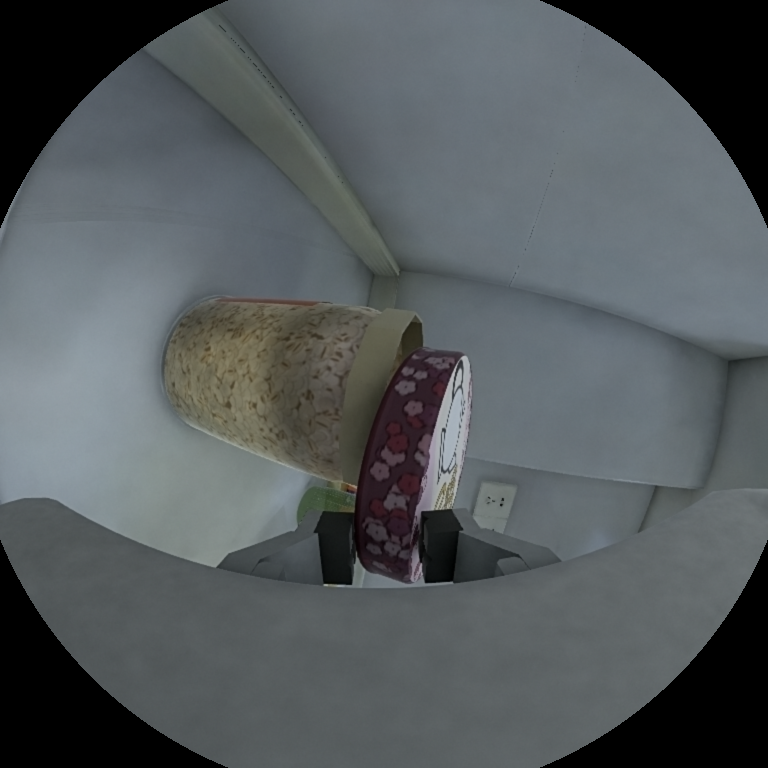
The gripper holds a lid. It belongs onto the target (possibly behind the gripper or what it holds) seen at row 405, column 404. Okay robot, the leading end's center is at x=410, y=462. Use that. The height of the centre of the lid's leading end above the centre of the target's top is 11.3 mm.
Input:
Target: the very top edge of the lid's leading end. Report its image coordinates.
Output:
x=431, y=352
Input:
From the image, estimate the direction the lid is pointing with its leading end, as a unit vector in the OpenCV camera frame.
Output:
[-0.90, -0.12, 0.41]
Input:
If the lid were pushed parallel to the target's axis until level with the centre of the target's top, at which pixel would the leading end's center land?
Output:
x=387, y=457
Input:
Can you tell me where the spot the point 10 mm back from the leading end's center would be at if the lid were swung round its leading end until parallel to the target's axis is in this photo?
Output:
x=432, y=467
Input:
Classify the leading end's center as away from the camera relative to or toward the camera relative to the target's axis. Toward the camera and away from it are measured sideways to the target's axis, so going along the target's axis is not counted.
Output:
toward
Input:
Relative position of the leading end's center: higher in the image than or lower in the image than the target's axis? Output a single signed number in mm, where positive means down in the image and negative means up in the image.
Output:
26.0
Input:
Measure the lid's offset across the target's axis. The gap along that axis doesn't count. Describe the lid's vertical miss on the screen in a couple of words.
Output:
Too far down
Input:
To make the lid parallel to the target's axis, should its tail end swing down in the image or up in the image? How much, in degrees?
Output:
1° down
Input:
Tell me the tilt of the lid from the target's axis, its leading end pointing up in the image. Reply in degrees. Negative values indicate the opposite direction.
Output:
-1
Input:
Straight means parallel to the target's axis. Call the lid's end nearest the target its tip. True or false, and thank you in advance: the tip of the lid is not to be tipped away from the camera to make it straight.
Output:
True
